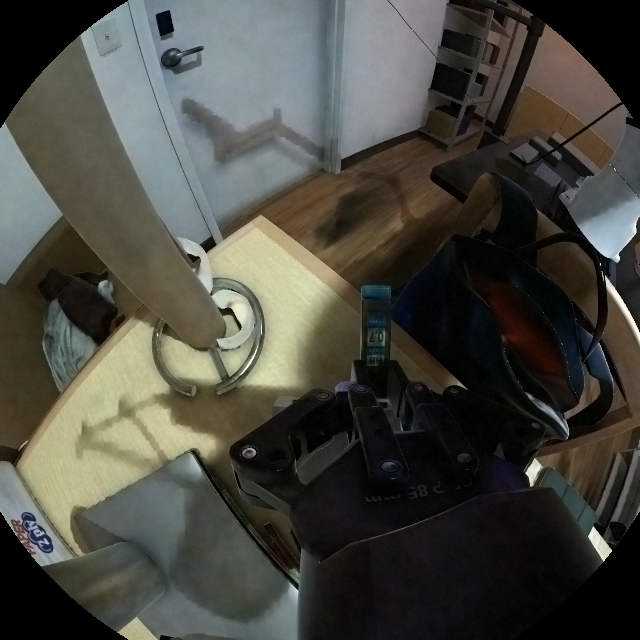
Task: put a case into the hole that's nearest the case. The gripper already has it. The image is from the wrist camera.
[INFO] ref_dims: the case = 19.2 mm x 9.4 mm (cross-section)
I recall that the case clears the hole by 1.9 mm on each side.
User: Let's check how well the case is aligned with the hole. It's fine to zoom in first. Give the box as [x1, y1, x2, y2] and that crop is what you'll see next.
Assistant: [280, 260, 440, 420]
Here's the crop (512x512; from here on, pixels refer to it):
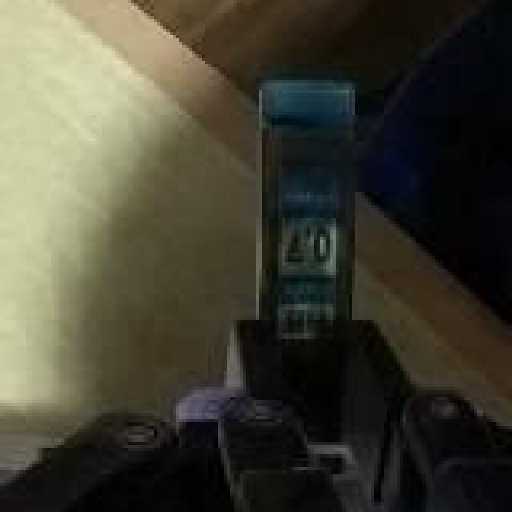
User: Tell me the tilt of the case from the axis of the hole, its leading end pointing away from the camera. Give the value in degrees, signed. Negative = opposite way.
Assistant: +2
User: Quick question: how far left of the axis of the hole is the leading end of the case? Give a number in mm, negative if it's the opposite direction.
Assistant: +0.7
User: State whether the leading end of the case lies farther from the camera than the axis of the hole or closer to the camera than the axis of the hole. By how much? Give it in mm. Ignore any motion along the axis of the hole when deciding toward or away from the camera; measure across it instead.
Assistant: Unclear from this view: probably between 2.0 mm closer and 8.0 mm farther. A closer look or another angle would help.
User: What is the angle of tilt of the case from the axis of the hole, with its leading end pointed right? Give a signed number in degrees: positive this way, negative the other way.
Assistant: +1
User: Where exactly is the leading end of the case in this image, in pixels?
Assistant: (298, 437)
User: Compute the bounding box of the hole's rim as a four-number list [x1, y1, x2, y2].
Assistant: [242, 454, 358, 474]
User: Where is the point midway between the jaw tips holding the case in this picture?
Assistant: (301, 358)
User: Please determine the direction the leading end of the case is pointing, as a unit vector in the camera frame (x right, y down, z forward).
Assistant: [-0.01, 1.00, 0.01]
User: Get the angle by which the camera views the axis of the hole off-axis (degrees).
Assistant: 72
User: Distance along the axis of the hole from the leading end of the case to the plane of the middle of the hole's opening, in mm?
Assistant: 6.3 mm
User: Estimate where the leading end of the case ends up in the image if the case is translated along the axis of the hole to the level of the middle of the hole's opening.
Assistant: (295, 465)
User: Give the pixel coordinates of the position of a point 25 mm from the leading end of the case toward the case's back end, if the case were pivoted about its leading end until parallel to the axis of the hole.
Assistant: (306, 321)
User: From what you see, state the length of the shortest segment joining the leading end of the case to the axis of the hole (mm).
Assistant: 0.9
